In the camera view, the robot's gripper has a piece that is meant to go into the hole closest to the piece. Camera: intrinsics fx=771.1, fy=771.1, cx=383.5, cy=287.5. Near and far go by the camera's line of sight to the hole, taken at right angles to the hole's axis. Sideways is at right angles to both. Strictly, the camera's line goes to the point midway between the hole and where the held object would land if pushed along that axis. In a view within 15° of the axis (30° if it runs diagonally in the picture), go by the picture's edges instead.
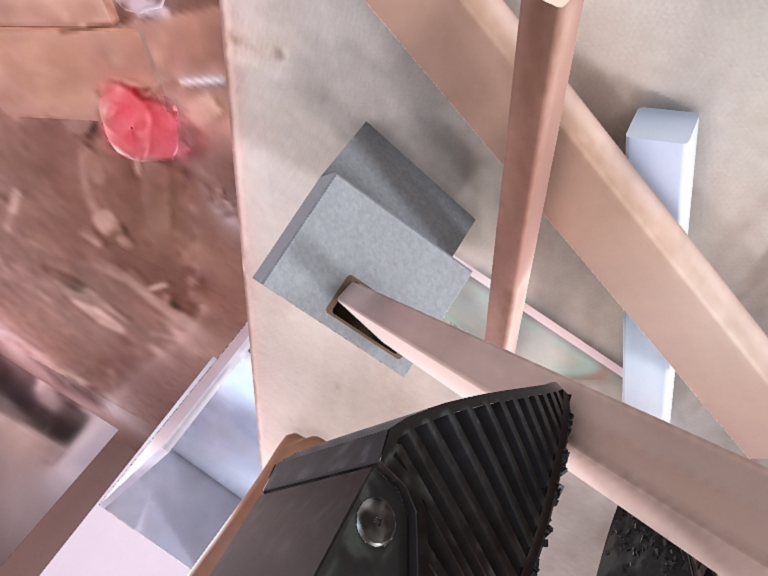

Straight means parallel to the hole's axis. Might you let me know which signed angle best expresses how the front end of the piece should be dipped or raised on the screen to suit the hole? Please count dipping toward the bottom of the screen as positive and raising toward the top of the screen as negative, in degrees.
+2°

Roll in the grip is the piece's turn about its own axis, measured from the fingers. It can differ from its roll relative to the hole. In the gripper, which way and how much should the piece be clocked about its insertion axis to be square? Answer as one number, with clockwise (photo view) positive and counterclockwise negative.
2°

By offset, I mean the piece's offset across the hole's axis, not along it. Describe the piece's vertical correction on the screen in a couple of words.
Move it down

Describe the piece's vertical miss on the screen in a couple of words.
Too far up

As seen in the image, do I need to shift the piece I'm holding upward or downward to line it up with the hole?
downward

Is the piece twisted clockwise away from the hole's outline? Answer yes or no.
Yes

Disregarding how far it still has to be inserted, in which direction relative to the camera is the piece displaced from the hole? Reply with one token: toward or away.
toward
